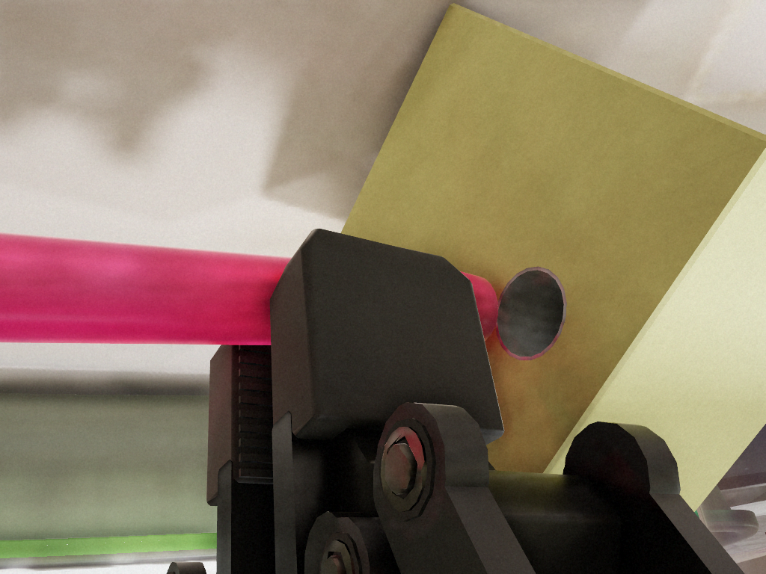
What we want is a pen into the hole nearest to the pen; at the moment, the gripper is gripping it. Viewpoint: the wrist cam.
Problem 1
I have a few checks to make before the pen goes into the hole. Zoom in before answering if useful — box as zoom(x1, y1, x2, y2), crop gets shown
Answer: zoom(380, 220, 580, 420)
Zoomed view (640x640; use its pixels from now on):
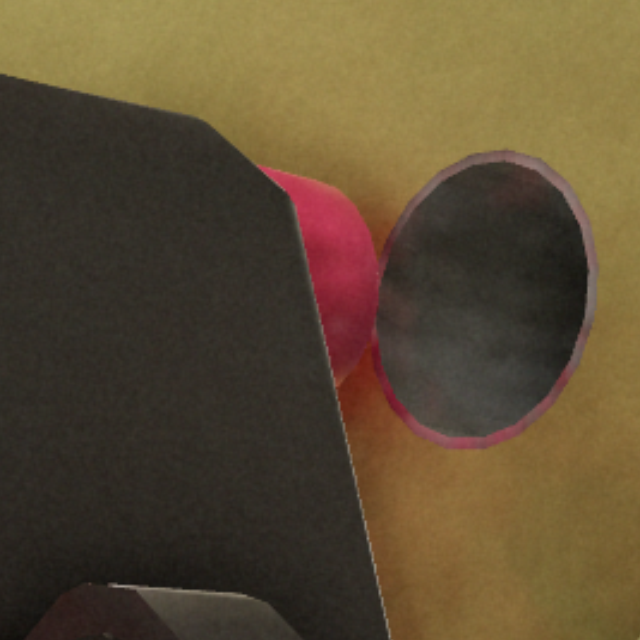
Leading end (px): (330, 290)
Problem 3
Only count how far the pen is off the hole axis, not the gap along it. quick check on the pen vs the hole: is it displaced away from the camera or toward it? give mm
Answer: away from the camera, 6.3 mm
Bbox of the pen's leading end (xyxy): [261, 182, 406, 398]
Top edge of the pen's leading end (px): (345, 181)
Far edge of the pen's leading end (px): (261, 272)
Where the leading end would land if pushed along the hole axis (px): (353, 295)
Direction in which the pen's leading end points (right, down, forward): [0.84, 0.05, 0.54]
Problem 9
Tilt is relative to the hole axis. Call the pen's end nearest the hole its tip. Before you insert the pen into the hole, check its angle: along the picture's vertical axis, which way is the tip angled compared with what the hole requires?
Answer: Up
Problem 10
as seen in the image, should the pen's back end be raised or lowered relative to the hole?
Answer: it should be raised.
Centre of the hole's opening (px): (477, 298)
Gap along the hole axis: 1.2 mm
